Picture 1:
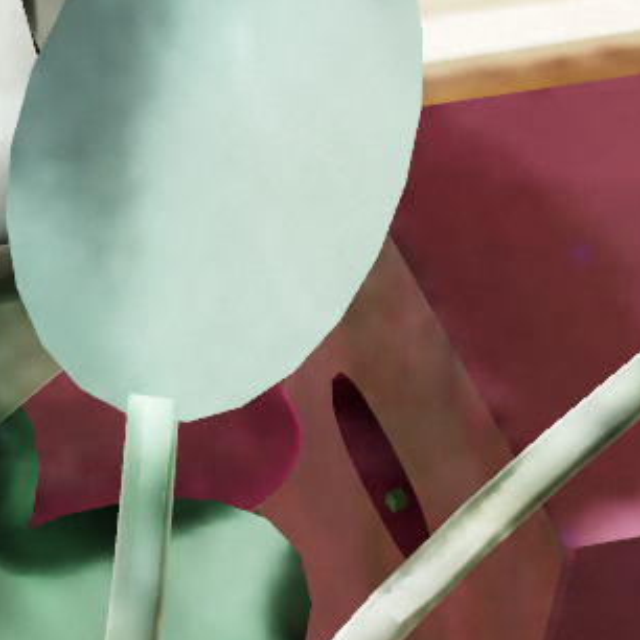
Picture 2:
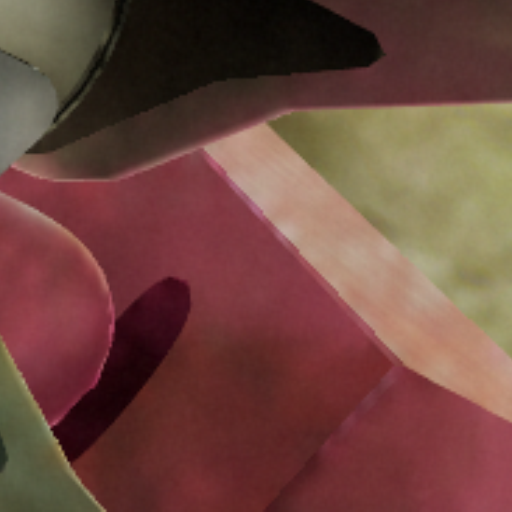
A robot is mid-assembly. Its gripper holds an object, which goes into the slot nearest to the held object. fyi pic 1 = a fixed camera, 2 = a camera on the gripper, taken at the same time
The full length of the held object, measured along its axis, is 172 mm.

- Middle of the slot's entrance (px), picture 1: [380, 471]
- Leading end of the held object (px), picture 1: [294, 403]
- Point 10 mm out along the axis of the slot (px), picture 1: [274, 490]
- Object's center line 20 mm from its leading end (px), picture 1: [71, 459]
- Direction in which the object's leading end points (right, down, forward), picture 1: [0.94, -0.25, 0.22]
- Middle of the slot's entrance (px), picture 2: [110, 374]
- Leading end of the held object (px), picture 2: [86, 391]
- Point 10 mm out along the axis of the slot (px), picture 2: [29, 336]
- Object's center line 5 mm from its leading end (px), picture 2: [40, 365]
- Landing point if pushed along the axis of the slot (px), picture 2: [161, 426]
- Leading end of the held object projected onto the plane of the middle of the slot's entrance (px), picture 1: [388, 387]
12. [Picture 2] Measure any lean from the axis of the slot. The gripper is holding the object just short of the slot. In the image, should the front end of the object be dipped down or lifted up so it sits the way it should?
up
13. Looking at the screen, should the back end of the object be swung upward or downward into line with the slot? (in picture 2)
downward
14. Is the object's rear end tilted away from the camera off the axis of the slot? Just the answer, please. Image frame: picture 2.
Yes
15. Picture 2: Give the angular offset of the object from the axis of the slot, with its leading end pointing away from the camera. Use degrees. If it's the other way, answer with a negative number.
-7
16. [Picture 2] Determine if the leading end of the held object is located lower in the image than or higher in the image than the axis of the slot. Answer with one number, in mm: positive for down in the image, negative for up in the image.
2.2
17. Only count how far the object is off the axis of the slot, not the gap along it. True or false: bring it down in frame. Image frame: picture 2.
False
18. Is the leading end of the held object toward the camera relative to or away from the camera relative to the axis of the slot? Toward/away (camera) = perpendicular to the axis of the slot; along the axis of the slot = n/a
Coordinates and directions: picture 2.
Toward
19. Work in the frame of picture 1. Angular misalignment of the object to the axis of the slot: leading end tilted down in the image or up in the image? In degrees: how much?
Up, 5 degrees
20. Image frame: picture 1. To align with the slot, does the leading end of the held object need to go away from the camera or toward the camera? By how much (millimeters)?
Away, 5.2 mm
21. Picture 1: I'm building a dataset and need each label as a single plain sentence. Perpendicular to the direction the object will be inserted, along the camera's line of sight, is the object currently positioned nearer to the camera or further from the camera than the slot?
It is positioned nearer to the camera.
